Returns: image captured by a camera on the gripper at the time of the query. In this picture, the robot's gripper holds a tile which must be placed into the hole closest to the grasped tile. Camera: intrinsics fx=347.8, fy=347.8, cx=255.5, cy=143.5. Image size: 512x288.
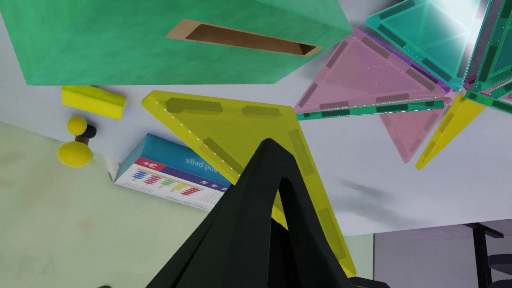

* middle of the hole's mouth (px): (265, 43)
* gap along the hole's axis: 15 mm
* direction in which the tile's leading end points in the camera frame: [-0.32, -0.92, 0.22]
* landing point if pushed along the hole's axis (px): (216, 64)

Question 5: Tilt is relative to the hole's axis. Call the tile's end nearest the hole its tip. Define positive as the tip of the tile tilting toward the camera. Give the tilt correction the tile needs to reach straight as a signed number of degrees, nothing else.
7
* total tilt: 8°
